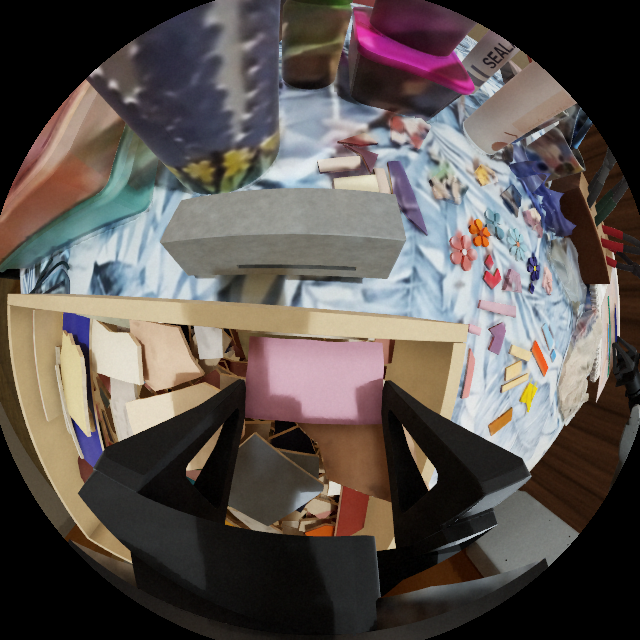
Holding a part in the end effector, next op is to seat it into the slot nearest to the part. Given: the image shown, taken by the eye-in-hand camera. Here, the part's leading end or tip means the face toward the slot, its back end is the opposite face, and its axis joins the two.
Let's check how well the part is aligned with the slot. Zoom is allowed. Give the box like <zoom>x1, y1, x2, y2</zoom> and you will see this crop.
<zoom>130, 180, 410, 460</zoom>
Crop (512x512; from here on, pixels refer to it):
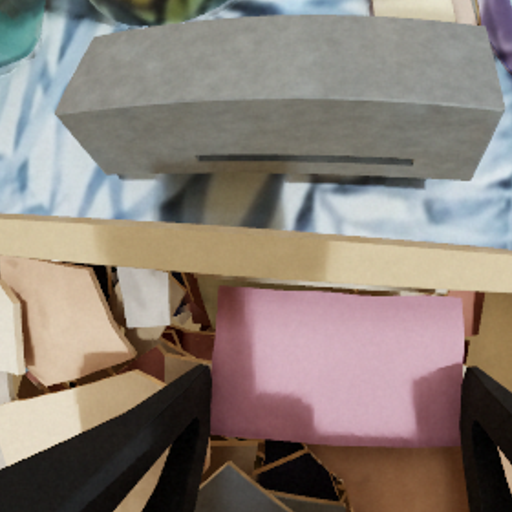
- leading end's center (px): (339, 292)
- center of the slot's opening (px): (301, 158)
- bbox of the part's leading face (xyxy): [218, 285, 461, 296]
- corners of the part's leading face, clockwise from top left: (218, 285), (461, 295), (458, 296), (222, 287)
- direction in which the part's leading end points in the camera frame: [0.04, -0.98, 0.20]
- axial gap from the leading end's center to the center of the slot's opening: 42 mm
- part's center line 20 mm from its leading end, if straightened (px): (336, 364)
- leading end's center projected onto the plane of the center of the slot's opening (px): (346, 163)
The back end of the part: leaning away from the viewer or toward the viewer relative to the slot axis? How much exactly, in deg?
9° away
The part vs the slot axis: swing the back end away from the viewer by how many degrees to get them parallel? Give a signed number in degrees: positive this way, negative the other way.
-9
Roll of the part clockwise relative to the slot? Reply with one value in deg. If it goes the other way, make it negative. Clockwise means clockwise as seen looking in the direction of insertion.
1
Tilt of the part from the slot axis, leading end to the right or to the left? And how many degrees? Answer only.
1° left
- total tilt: 9°
